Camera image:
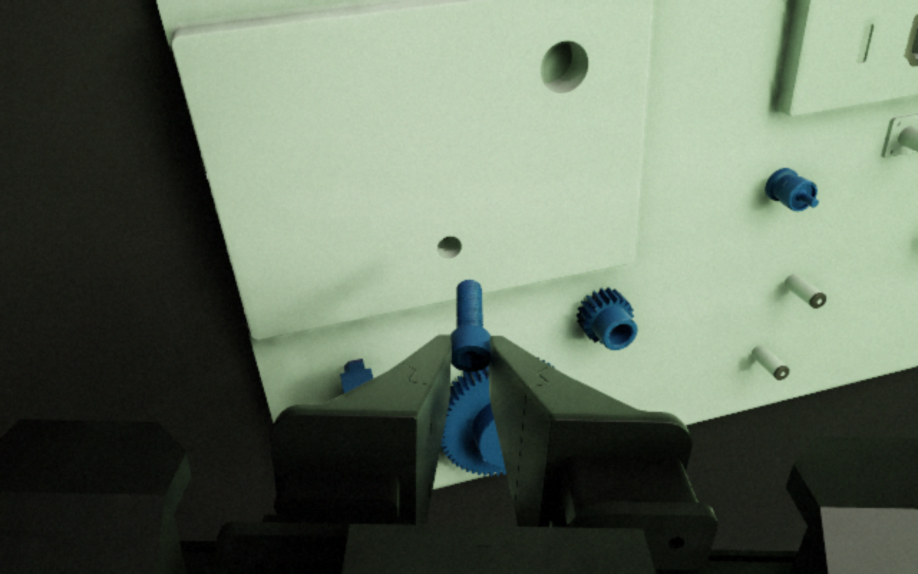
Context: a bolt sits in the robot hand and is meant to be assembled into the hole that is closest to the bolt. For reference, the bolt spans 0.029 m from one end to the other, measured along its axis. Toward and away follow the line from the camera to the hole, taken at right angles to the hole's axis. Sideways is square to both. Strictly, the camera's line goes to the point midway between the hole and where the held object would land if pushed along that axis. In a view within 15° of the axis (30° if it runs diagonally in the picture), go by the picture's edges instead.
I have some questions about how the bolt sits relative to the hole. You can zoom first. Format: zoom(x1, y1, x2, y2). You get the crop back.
zoom(360, 210, 570, 420)
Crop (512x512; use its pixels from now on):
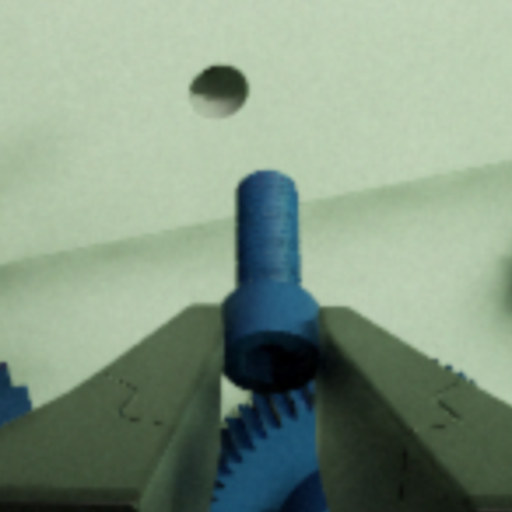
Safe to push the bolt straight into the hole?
No. Tilt the bolt's back end 19.3 degrees to the right and 8.6 degrees nearer to the camera, pivoting on its leading end. Move the bolt 0.7 mm to the right and 3.2 mm further from the camera. Then slide it straight in.
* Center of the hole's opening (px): (218, 93)
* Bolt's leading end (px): (266, 191)
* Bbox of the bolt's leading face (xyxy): [235, 169, 298, 212]
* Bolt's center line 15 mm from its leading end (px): (269, 278)
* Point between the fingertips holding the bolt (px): (277, 331)
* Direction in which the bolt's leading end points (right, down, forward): [-0.01, -0.72, 0.69]
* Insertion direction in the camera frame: [-0.26, -0.49, 0.83]
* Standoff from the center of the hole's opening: 33.5 mm
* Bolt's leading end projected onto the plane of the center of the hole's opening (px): (204, 79)
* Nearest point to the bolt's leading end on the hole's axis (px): (281, 206)
